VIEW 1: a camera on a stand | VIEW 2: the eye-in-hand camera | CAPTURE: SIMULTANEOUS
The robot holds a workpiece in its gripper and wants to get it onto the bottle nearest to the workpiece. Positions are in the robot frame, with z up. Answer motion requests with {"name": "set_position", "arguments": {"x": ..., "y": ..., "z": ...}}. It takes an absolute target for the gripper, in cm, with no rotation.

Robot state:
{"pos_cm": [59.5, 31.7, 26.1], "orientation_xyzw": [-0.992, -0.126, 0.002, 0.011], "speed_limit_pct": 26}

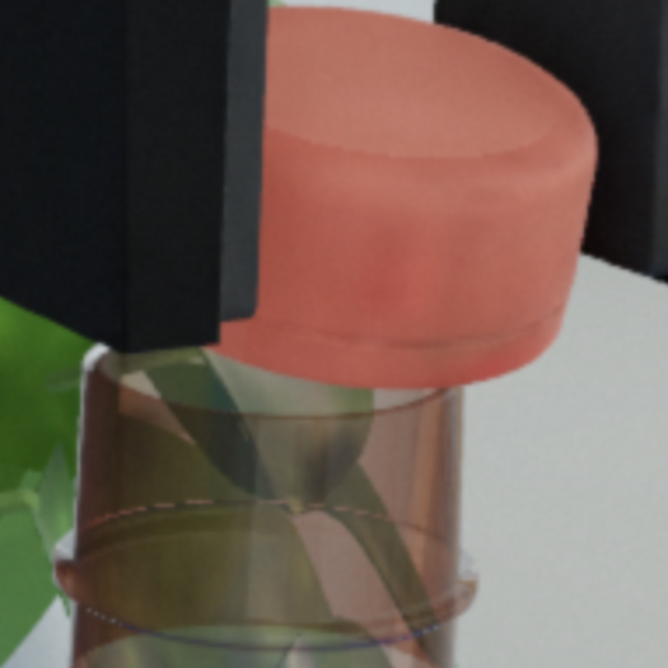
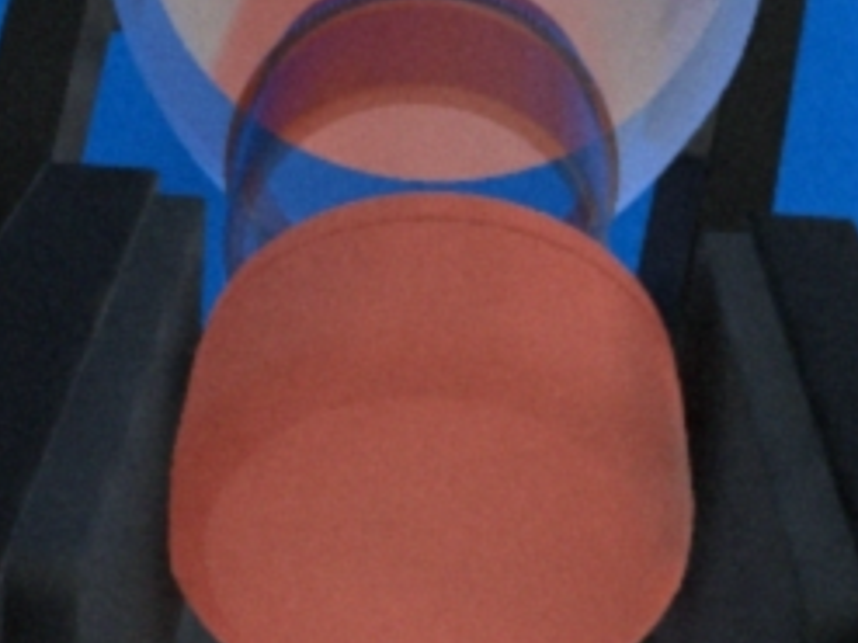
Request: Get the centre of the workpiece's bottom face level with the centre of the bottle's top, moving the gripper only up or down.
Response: {"name": "set_position", "arguments": {"x": 59.5, "y": 31.7, "z": 25.5}}
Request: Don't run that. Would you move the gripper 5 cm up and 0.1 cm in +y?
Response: {"name": "set_position", "arguments": {"x": 59.5, "y": 31.8, "z": 31.1}}
